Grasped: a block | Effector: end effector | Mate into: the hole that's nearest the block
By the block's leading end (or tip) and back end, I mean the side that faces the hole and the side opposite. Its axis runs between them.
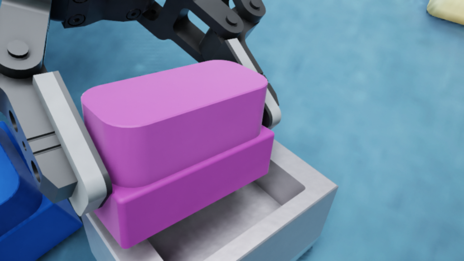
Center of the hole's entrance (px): (222, 199)
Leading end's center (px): (181, 182)
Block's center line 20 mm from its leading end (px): (182, 136)
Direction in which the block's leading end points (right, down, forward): [-0.09, 0.85, 0.51]
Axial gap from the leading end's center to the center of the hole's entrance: 10.1 mm
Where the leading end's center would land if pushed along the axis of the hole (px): (181, 200)
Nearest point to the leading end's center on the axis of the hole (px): (224, 182)

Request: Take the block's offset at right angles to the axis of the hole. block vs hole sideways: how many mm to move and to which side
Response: 15.8 mm, right

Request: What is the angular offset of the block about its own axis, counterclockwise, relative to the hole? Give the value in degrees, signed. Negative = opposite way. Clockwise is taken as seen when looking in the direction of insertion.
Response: 1.0

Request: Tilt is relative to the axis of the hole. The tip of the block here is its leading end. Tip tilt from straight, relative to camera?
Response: 7.4° toward the camera.

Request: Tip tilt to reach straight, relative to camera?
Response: 7.4° away from the camera.

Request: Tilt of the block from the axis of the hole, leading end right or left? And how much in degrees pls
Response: 1.1° left
